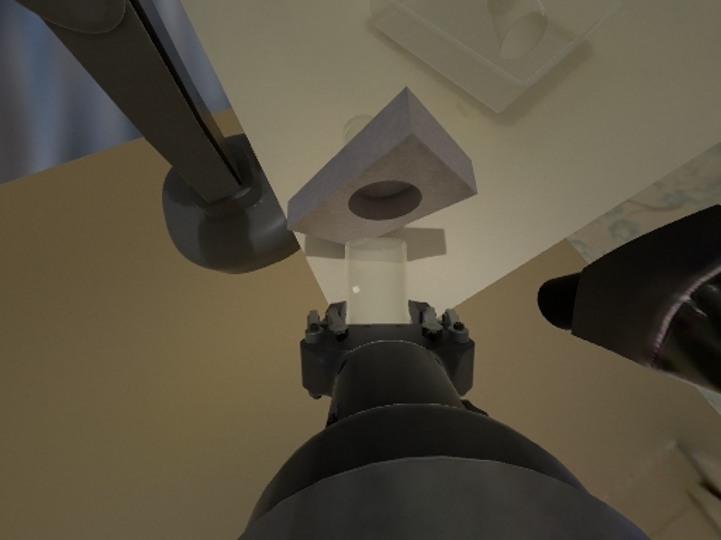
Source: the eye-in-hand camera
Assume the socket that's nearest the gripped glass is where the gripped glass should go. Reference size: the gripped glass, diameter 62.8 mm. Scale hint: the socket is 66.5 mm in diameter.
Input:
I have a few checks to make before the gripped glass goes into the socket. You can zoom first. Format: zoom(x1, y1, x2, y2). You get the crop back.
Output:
zoom(230, 130, 480, 380)
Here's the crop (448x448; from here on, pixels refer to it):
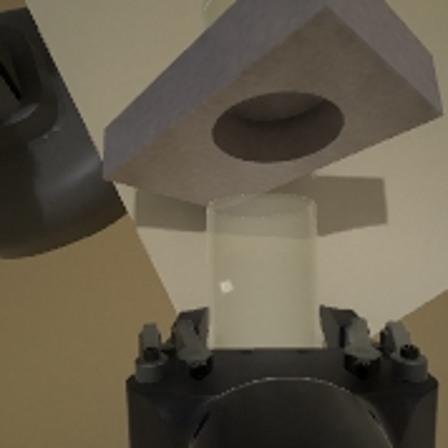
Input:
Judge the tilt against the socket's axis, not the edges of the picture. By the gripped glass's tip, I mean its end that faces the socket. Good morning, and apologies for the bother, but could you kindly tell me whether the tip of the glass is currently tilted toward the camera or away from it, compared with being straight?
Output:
Toward
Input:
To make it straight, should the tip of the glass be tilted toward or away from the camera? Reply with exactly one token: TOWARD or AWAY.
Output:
AWAY
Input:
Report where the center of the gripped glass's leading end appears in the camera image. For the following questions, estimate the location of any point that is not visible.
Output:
[260, 206]
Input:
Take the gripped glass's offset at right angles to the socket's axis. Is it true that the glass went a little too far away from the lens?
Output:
Yes
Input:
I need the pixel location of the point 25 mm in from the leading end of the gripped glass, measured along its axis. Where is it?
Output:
[261, 249]
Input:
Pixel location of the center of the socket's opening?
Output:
[277, 132]
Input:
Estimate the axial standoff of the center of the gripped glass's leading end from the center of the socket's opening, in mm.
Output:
26.5 mm
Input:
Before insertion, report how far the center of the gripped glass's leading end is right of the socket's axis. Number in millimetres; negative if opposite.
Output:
-11.7
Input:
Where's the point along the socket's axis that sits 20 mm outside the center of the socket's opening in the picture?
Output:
[279, 168]
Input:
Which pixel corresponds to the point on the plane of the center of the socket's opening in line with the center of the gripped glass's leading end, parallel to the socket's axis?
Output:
[257, 164]
